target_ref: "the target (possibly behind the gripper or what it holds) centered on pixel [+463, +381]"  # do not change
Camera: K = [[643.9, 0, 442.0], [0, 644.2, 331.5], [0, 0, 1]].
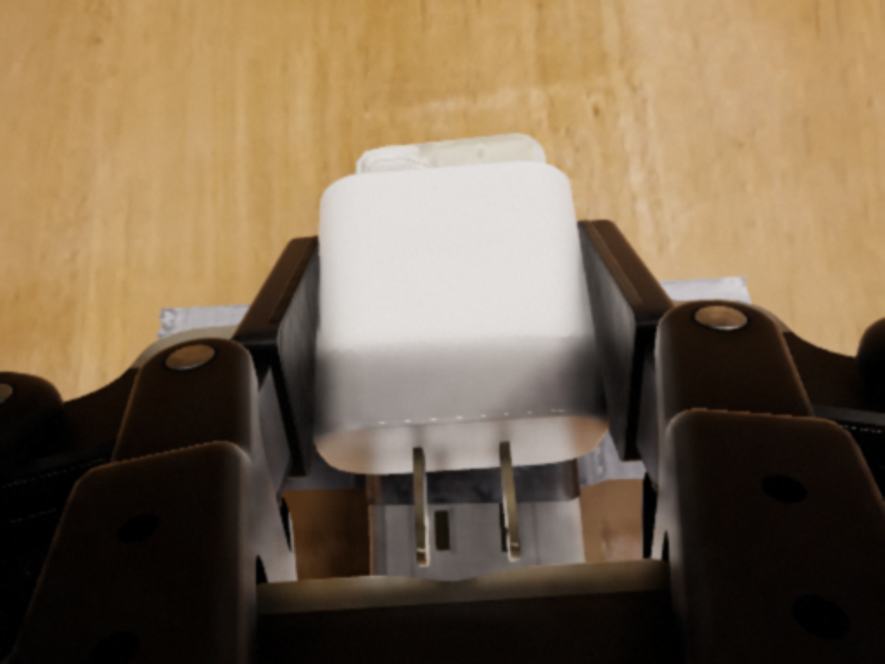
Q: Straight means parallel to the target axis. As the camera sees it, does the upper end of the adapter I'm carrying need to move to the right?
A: No
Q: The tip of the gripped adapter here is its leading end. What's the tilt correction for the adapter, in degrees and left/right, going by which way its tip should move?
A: 3° right
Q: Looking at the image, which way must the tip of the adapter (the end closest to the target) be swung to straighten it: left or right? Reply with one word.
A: right
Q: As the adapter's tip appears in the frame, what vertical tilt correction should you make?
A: Tip tilted up
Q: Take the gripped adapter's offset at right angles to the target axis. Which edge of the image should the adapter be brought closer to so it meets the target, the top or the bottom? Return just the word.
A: bottom
